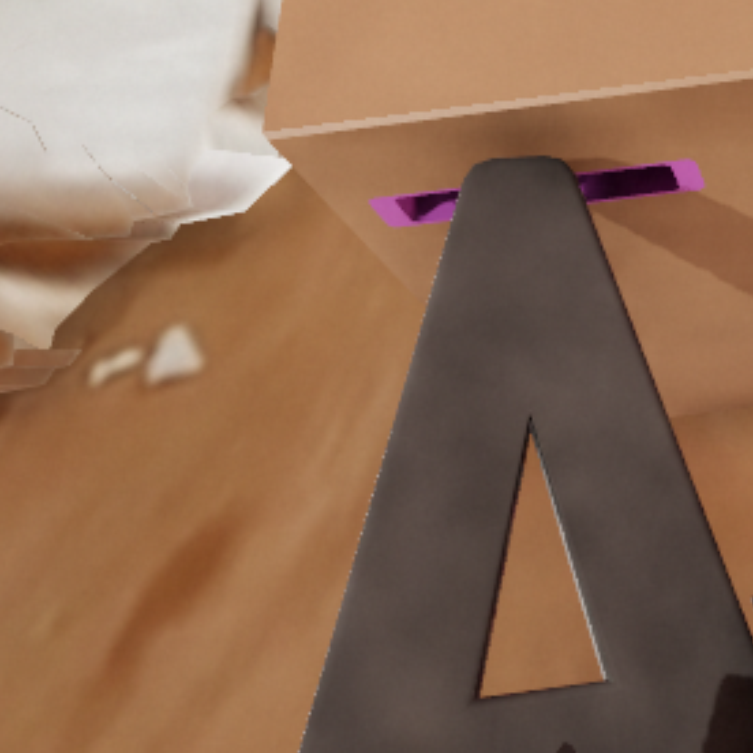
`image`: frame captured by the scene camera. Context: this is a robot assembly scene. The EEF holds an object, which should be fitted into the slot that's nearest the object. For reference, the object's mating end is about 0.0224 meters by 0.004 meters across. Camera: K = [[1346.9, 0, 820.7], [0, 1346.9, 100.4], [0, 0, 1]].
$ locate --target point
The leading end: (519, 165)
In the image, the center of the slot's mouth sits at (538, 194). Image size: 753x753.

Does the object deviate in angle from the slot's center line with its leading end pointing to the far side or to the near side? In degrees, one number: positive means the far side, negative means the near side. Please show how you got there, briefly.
If it were straight, the object would be seen about 61° from end-on
It's seen about 65° from end-on
Its rear end leans 65 - 61 = 4° to the far side, so its leading end points to the near side
Final answer: -4
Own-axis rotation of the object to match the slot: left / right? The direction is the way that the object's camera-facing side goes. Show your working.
Across its leading end, its midline runs from (464, 168) to (572, 162)
Matched to the slot, that would run from (467, 174) to (571, 156)
So it's rolled about 16° right
Final answer: left
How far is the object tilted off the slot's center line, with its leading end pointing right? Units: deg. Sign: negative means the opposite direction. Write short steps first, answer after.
Leading end at (519, 165)
30 mm back along its center line: (537, 573)
If it were straight, that would be at (504, 571)
The difference has a component of 33.3 px right
At about 15.62 px/mm, that's 33.3 / 15.62 = 2.1 mm
Its rear end leans asin(2.1 / 30) = 4° that way, so its leading end points left
Final answer: -4
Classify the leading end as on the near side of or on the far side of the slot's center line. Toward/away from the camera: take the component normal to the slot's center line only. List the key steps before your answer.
Leading end at (519, 165), slot at (538, 194)
Gap along the axis ≈ 2.2 mm
Pushed straight in, it lands at (520, 140)
Its miss has a component of 53.5 px to the near side
Scale that way ≈ 5.99 px/mm
Offset = 53.5 / 5.99 = 8.9 mm
Final answer: near side
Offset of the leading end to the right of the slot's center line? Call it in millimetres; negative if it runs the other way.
-1.6
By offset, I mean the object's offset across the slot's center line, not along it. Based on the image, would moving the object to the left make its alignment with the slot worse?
Yes
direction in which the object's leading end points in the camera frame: [-0.14, -0.88, 0.45]
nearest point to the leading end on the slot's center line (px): (537, 218)
